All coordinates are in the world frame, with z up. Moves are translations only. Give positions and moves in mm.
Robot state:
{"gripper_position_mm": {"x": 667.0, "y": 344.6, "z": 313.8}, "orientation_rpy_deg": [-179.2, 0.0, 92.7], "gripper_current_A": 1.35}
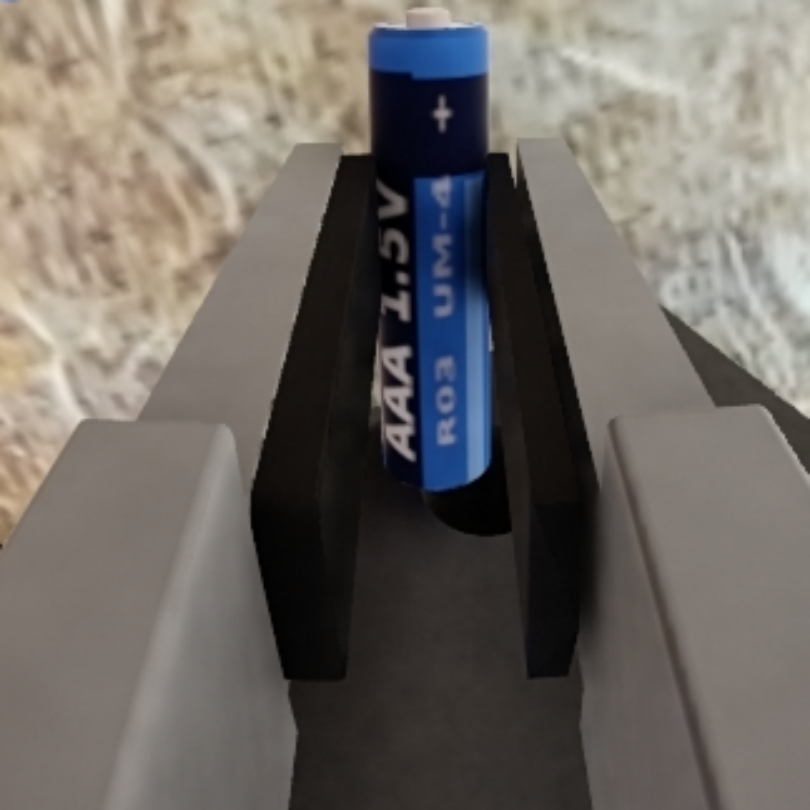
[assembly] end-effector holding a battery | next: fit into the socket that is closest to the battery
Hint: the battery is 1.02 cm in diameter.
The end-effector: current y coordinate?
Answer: 344.6 mm
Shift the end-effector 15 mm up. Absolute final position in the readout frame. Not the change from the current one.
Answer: {"x": 667.0, "y": 344.6, "z": 328.8}
